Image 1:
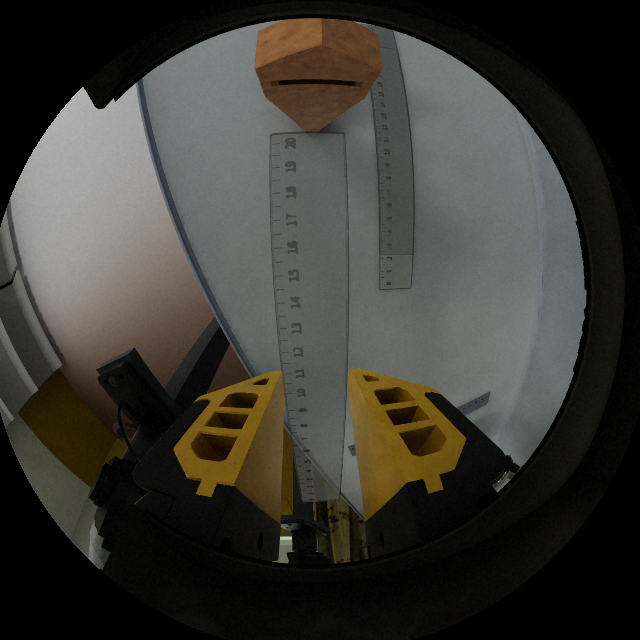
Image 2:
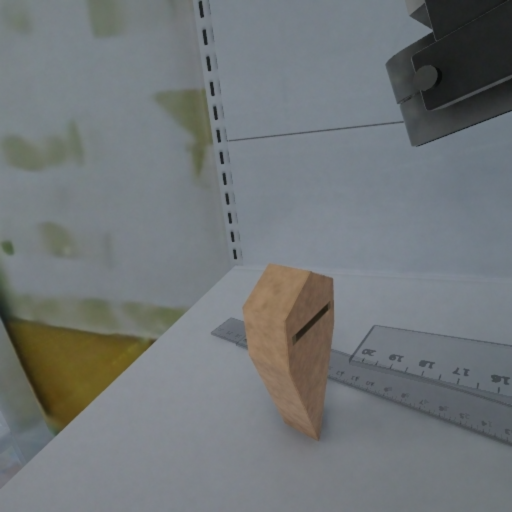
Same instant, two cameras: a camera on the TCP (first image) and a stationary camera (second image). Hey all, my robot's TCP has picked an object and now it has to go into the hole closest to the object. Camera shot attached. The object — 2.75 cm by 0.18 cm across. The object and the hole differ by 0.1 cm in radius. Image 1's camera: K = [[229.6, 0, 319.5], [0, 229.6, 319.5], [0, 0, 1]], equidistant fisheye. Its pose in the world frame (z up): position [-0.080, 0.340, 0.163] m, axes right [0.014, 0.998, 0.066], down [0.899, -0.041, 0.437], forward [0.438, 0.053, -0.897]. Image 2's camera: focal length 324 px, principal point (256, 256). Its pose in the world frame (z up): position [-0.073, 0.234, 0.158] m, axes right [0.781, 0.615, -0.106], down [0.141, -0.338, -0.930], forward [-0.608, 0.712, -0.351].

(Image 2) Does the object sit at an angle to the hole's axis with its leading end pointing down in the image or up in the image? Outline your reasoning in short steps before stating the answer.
Leading end at (362, 343)
30 mm back along its center line: (447, 359)
If it were straight, that would be at (446, 369)
The difference has a component of 9.7 px up in the image
At about 2.94 px/mm, that's 9.7 / 2.94 = 3.3 mm
Its tail end leans asin(3.3 / 30) = 6° that way, so its leading end points down in the image
Final answer: Down

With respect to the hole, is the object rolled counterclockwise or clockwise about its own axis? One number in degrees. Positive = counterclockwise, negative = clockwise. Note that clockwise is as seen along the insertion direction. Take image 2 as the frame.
0

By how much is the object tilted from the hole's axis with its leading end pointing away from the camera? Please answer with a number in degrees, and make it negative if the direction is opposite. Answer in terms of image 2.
5

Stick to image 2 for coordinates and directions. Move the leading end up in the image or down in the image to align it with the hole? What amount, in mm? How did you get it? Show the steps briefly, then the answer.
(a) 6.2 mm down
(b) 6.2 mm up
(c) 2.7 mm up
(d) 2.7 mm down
Leading end at (362, 343), hole at (313, 321)
Gap along the axis ≈ 24.4 mm
Pushed straight in, it lands at (308, 326)
Its miss has a component of 6.1 px down in the image
Scale that way ≈ 2.23 px/mm
Offset = 6.1 / 2.23 = 2.7 mm
Final answer: c

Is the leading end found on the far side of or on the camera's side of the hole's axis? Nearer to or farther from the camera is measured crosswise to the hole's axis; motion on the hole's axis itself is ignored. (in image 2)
Camera's side

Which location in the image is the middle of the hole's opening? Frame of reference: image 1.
(317, 81)

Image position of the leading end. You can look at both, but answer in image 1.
(307, 132)

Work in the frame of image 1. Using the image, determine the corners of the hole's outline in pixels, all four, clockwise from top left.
(278, 80), (356, 81), (354, 86), (278, 85)

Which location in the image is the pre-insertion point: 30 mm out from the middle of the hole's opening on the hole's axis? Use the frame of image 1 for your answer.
(318, 144)

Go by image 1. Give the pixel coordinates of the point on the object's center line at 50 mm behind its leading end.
(310, 260)

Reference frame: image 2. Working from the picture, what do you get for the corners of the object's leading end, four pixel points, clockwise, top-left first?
(373, 324), (374, 328), (348, 364), (347, 360)

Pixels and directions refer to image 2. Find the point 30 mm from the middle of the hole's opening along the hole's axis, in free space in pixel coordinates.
(379, 341)

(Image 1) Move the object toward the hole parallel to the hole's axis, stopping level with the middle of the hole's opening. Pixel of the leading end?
(307, 82)

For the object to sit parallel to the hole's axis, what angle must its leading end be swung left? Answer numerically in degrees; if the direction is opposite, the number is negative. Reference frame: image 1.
0

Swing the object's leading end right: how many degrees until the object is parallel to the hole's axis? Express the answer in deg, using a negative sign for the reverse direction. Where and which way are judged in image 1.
0

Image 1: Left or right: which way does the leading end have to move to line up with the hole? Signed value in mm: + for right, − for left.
3.9

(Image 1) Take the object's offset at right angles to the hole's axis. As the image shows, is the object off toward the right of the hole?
No
